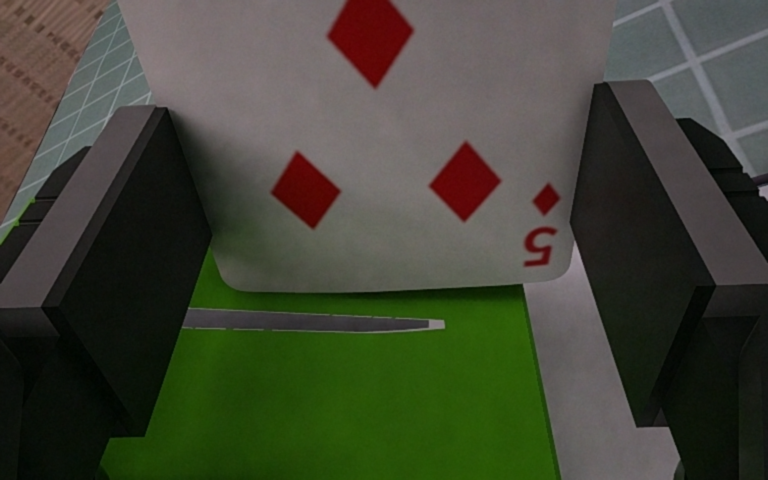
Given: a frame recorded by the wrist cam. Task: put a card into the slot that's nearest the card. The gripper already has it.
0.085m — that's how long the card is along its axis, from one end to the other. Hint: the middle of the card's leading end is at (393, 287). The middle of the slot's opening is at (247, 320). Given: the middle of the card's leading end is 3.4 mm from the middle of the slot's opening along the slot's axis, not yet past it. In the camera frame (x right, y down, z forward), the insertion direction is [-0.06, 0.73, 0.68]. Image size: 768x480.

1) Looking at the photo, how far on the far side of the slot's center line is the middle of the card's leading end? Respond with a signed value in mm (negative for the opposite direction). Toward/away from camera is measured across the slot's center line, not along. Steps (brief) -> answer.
Leading end at (393, 287), slot at (247, 320)
Gap along the axis ≈ 3.4 mm
Pushed straight in, it lands at (391, 301)
Its miss has a component of 15.8 px away from the camera
Scale that way ≈ 4.78 px/mm
Offset = 15.8 / 4.78 = 3.3 mm
Answer: 3.3

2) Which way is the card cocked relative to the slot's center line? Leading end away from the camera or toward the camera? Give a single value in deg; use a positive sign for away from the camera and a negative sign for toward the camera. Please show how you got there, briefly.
Leading end at (393, 287)
30 mm back along its center line: (378, 126)
If it were straight, that would be at (411, 128)
The difference has a component of 3.7 px away from the camera
At about 4.37 px/mm, that's 3.7 / 4.37 = 0.8 mm
Its back end leans asin(0.8 / 30) = 2° that way, so its leading end points toward the camera
Answer: -2

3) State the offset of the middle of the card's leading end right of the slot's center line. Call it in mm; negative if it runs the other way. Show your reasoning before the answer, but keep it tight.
Leading end at (393, 287), slot at (247, 320)
Gap along the axis ≈ 3.4 mm
Pushed straight in, it lands at (391, 301)
Its miss has a component of 144.4 px right
Scale that way ≈ 6.24 px/mm
Offset = 144.4 / 6.24 = 23.1 mm
Answer: 23.1

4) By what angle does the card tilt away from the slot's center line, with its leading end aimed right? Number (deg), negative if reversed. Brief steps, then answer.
Leading end at (393, 287)
30 mm back along its center line: (378, 126)
If it were straight, that would be at (411, 128)
The difference has a component of 31.7 px left
At about 7.78 px/mm, that's 31.7 / 7.78 = 4.1 mm
Its back end leans asin(4.1 / 30) = 8° that way, so its leading end points right
Answer: 8
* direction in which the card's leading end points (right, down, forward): [0.07, 0.74, 0.67]
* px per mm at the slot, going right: 6.5
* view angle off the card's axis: 43 degrees
